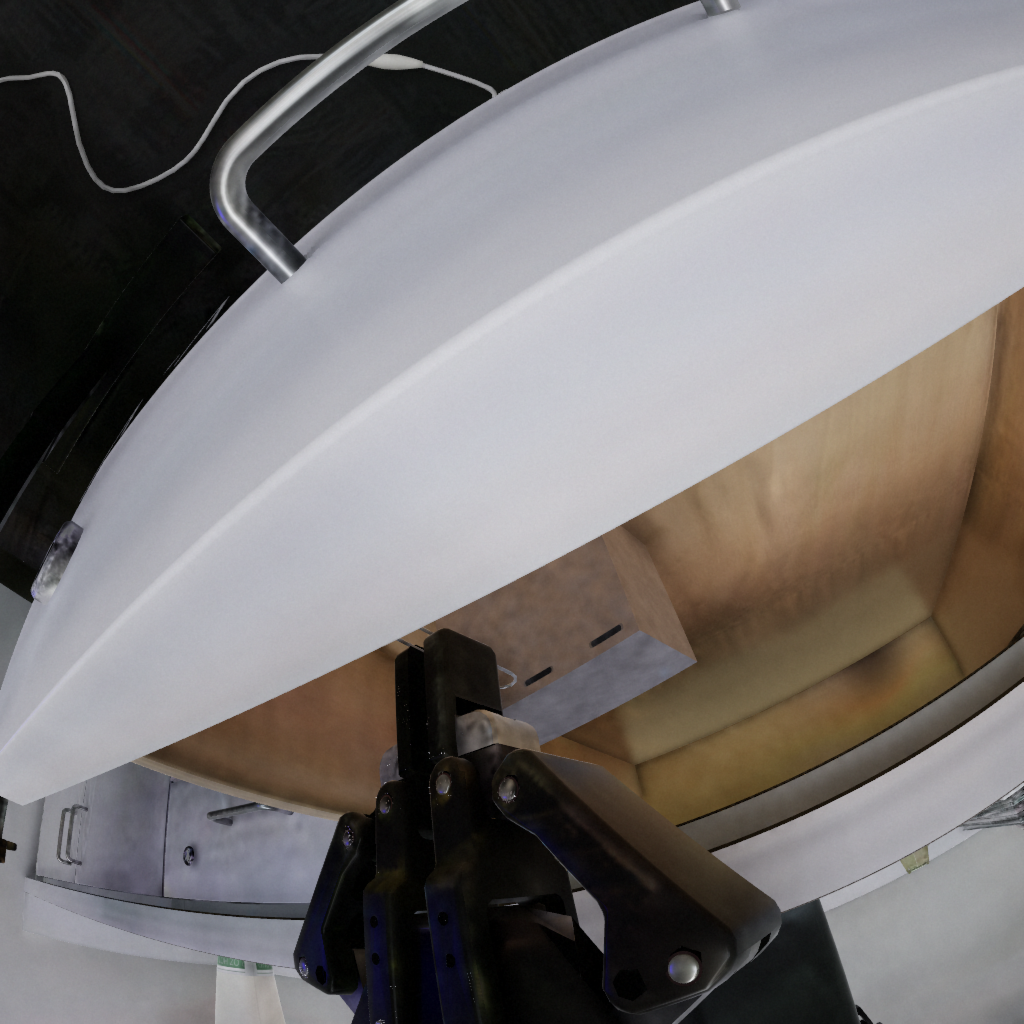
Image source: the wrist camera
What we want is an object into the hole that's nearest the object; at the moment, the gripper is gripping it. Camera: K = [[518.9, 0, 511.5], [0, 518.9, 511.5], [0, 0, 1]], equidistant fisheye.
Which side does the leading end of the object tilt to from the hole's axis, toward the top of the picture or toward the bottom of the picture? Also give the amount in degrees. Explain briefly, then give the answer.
Leading end at (512, 685)
30 mm back along its center line: (440, 651)
If it were straight, that would be at (440, 661)
The difference has a component of 9.4 px toward the top of the picture
At about 3.49 px/mm, that's 9.4 / 3.49 = 2.7 mm
Its back end leans asin(2.7 / 30) = 5° that way, so its leading end points toward the bottom of the picture
Answer: 5° down

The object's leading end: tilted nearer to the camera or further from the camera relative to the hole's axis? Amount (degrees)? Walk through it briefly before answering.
Leading end at (512, 685)
30 mm back along its center line: (440, 651)
If it were straight, that would be at (440, 661)
The difference has a component of 3.9 px further from the camera
At about 2.12 px/mm, that's 3.9 / 2.12 = 1.8 mm
Its back end leans asin(1.8 / 30) = 3° that way, so its leading end points nearer to the camera
Answer: 3° nearer

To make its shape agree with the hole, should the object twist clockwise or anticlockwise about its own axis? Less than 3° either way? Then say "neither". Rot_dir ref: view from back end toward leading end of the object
neither

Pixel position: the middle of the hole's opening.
(538, 676)

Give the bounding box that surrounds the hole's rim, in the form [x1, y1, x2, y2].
[525, 667, 551, 685]

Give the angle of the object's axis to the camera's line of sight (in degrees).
48

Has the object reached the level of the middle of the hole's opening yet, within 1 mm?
No

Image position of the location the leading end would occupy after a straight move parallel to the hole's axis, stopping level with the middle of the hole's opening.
(532, 691)
